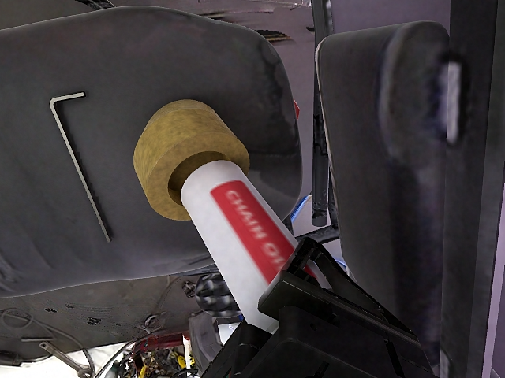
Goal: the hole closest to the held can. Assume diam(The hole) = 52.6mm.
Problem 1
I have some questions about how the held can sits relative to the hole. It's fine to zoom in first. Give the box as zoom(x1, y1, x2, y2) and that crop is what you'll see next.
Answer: zoom(130, 110, 320, 300)
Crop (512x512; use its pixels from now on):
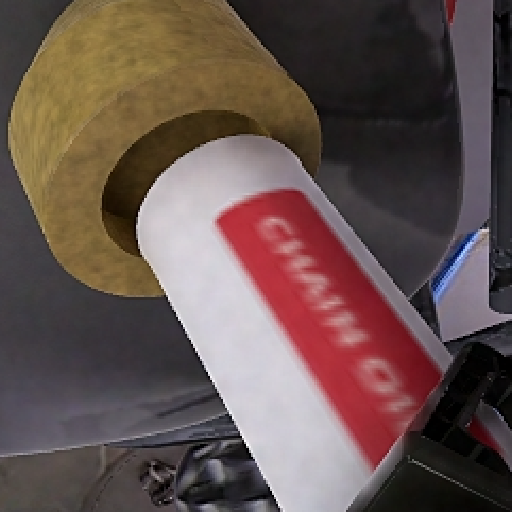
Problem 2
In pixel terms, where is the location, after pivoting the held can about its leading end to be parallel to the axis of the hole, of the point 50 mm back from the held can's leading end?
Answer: (304, 331)
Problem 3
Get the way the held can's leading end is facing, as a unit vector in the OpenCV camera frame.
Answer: [-0.49, -0.62, 0.61]
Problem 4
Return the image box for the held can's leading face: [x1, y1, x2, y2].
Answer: [135, 133, 301, 275]
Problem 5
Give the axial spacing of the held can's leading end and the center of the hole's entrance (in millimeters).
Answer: 3.5 mm
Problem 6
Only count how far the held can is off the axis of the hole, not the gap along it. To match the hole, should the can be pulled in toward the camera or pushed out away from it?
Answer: Pulled in
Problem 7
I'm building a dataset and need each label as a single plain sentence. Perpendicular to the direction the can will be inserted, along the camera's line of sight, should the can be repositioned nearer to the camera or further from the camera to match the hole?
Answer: It should be repositioned nearer to the camera.
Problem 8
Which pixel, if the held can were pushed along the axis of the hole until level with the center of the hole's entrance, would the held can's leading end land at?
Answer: (217, 200)
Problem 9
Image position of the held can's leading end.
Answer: (222, 208)
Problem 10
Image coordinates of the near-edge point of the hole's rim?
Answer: (152, 128)
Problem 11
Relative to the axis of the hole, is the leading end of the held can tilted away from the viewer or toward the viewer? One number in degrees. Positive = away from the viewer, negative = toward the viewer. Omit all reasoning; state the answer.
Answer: -1
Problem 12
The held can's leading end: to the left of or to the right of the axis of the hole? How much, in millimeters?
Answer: Right, 3.9 mm
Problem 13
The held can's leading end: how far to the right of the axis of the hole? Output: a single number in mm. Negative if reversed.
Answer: +3.9
